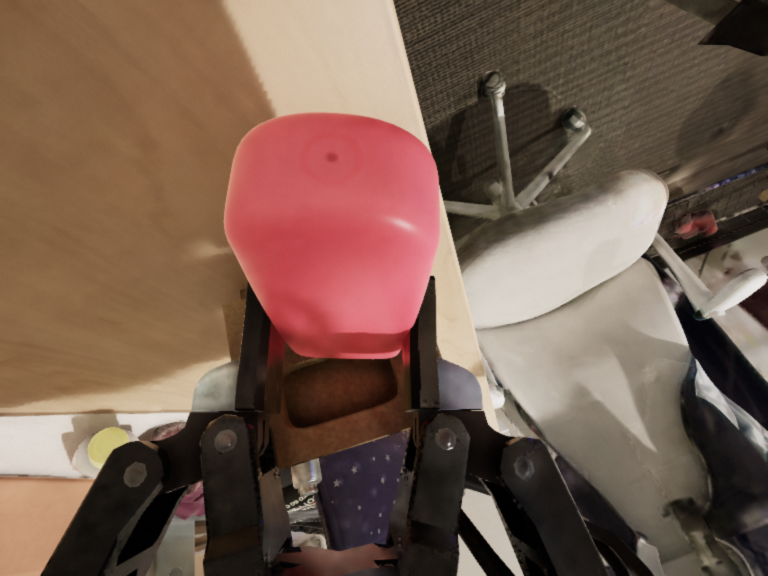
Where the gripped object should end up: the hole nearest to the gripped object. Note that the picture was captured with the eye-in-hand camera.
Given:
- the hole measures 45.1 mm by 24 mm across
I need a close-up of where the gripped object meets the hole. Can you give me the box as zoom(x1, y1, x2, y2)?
zoom(70, 0, 510, 440)
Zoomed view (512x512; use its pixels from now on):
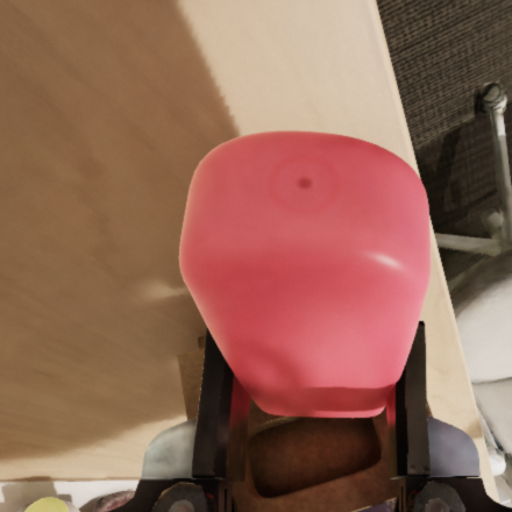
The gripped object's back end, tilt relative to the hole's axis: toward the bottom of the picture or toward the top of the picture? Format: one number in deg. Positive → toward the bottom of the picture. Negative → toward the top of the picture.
0
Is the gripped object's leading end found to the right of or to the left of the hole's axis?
right
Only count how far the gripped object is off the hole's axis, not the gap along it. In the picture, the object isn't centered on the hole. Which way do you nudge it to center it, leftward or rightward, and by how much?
Leftward, 3 mm
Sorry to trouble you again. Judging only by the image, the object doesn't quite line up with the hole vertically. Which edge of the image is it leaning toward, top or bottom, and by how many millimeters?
Top, 19 mm
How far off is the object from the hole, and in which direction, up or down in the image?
19 mm up
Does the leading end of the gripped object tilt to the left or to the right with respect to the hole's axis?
left
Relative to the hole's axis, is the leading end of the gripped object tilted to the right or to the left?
left
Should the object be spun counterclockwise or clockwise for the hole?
Counterclockwise
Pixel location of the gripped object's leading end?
[322, 386]
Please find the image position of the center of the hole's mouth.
[311, 446]
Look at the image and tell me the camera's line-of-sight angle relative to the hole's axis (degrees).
8°
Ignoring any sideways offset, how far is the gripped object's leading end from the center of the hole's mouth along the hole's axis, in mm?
Can't tell exactly when looking along the axis: about 0 to 9 mm. A side view would help.
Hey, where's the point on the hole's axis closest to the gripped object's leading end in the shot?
[310, 445]
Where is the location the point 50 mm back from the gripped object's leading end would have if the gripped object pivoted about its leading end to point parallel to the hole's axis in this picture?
[307, 336]
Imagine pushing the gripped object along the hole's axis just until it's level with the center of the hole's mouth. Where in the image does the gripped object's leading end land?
[323, 388]
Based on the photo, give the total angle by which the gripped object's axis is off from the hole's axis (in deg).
3°
